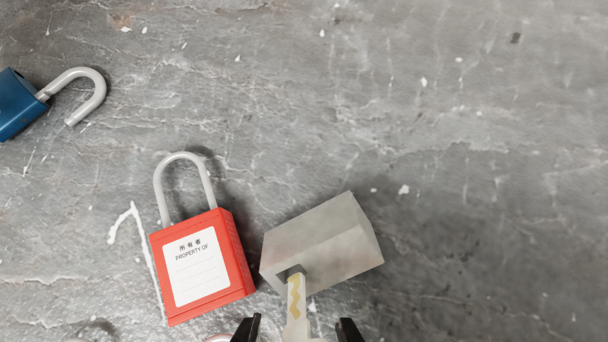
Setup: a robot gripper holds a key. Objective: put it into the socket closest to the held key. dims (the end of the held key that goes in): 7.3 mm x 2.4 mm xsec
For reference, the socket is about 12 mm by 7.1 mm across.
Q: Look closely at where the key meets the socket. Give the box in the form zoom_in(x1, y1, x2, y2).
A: zoom_in(240, 232, 350, 342)
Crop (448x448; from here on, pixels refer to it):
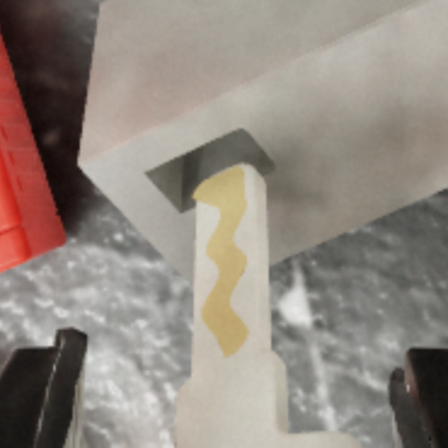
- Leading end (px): (229, 175)
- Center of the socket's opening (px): (211, 170)
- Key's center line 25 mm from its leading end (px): (228, 400)
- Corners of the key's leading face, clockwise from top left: (193, 181), (252, 155), (264, 169), (205, 196)
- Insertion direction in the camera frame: [-0.02, -0.47, 0.88]
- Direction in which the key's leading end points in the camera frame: [-0.02, -0.44, 0.90]
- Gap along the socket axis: 1.3 mm
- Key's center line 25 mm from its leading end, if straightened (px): (229, 405)
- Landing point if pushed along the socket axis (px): (229, 166)
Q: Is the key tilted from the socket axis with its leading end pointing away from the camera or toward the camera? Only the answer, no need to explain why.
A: Away
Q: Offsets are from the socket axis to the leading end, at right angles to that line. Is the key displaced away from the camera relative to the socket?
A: No
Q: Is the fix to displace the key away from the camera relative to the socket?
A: Yes
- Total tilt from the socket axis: 2 degrees
